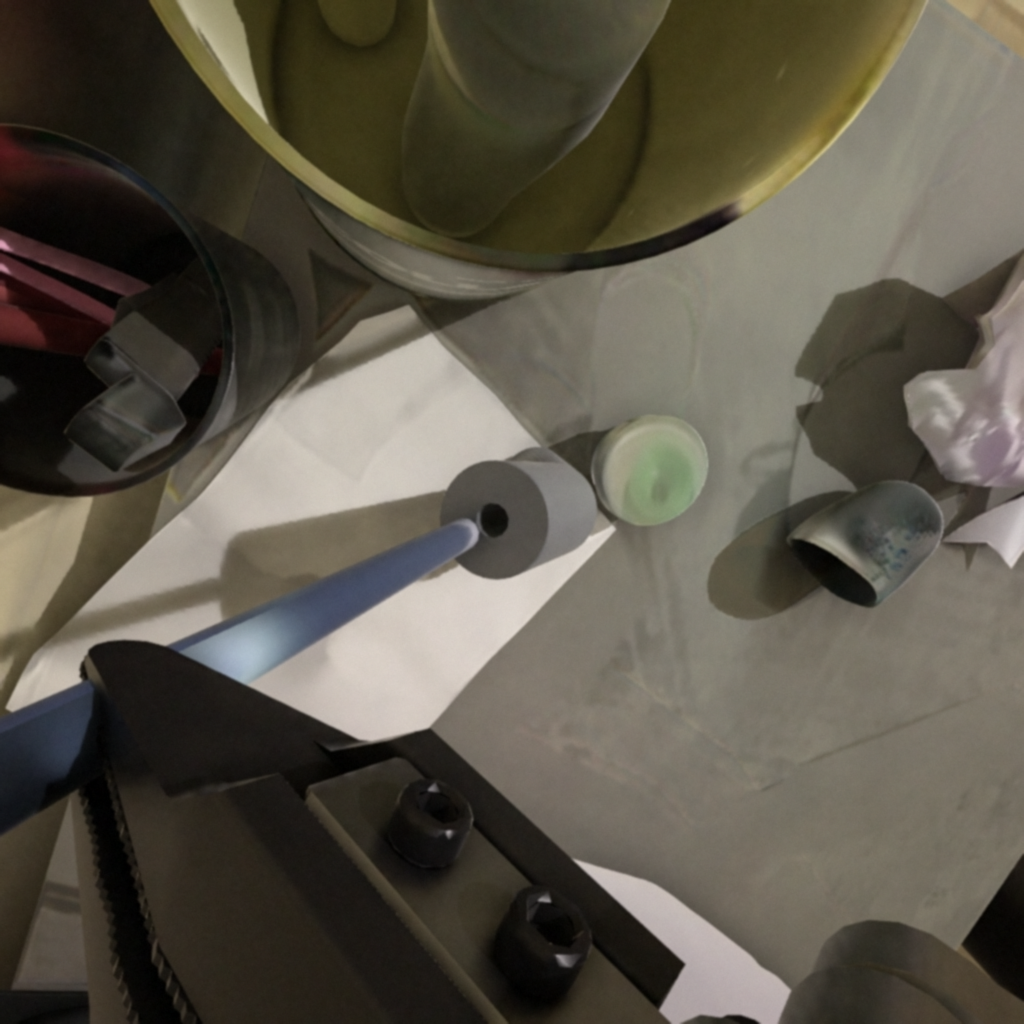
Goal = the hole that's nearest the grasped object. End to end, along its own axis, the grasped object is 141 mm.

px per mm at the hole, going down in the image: 3.6
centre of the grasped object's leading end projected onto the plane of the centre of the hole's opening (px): (467, 532)
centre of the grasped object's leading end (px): (464, 533)
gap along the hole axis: 1.6 mm
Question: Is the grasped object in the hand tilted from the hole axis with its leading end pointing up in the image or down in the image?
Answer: up
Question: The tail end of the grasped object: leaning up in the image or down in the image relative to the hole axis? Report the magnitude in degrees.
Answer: down, 5°
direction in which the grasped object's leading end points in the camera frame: [0.22, -0.12, 0.97]
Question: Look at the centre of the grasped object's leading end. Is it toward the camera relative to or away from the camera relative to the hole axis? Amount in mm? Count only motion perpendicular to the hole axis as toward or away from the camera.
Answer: away, 8.3 mm
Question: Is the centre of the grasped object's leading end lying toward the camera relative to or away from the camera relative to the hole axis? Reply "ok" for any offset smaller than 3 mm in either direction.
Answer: away
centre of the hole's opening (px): (492, 520)
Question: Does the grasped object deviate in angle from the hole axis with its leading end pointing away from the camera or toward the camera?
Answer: away
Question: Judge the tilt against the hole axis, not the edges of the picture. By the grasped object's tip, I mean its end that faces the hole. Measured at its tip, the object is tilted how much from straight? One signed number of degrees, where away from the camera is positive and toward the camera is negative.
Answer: +7°
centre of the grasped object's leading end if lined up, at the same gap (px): (490, 520)
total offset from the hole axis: 8.5 mm
